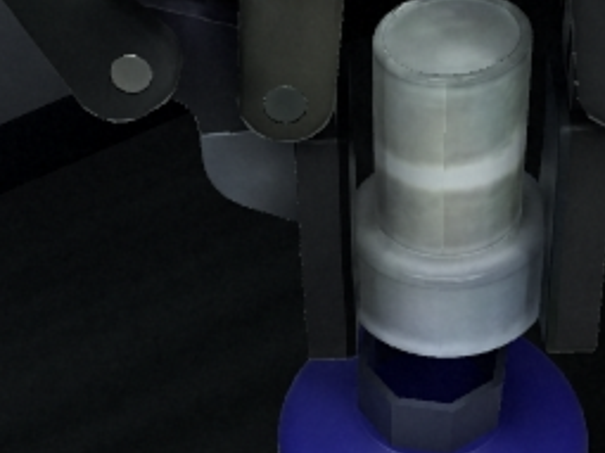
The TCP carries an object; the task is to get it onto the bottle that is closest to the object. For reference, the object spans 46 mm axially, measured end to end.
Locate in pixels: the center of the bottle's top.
x=432, y=351

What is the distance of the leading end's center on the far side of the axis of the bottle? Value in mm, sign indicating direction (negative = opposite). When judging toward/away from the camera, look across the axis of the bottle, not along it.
2.7

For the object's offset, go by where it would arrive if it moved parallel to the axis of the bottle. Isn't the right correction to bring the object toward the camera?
Yes

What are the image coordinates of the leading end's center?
x=445, y=286

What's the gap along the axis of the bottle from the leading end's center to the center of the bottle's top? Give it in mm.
12.7 mm

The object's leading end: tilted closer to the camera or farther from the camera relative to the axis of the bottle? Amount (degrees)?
4° closer

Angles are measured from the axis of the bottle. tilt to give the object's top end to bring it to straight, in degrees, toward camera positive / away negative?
+4°

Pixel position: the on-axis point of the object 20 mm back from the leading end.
x=447, y=185

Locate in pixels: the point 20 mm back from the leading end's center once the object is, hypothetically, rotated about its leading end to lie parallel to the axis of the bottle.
x=451, y=192

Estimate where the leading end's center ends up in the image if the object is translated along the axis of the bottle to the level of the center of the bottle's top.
x=441, y=338
